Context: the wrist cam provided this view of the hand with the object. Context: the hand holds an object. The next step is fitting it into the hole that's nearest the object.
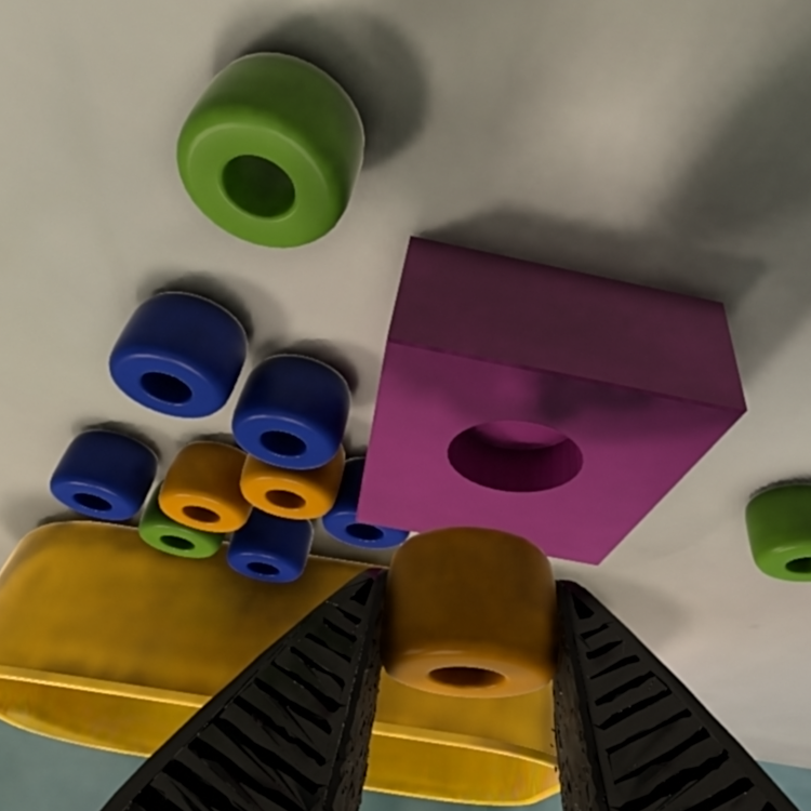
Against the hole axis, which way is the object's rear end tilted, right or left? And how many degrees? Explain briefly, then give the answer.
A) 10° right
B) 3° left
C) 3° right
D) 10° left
Leading end at (471, 557)
10 mm back along its center line: (469, 616)
If it were straight, that would be at (466, 616)
The difference has a component of 3.0 px right
At about 6.21 px/mm, that's 3.0 / 6.21 = 0.5 mm
Its rear end leans asin(0.5 / 10) = 3° that way, so its leading end points left
Answer: C

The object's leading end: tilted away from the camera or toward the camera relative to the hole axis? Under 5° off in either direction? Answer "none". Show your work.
If it were straight, the object would be seen about 67° from end-on
It's seen about 67° from end-on
Its rear end leans 67 - 67 = 0°
Answer: none

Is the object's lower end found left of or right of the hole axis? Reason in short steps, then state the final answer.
Leading end at (471, 557), hole at (514, 459)
Gap along the axis ≈ 28.2 mm
Pushed straight in, it lands at (484, 420)
Its miss has a component of 32.7 px left
Scale that way ≈ 4.86 px/mm
Offset = 32.7 / 4.86 = 6.7 mm
Answer: Left

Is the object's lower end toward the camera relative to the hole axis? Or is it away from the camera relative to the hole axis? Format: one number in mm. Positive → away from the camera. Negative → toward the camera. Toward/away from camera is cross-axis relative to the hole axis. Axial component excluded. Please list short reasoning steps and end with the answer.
Leading end at (471, 557), hole at (514, 459)
Gap along the axis ≈ 28.2 mm
Pushed straight in, it lands at (484, 420)
Its miss has a component of 36.1 px toward the camera
Scale that way ≈ 2.63 px/mm
Offset = 36.1 / 2.63 = 13.7 mm
Answer: -13.7

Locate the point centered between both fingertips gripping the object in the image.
(470, 582)

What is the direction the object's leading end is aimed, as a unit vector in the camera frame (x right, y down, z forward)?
[0.06, -0.75, 0.65]

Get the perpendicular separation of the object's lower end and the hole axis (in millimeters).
15.3 mm
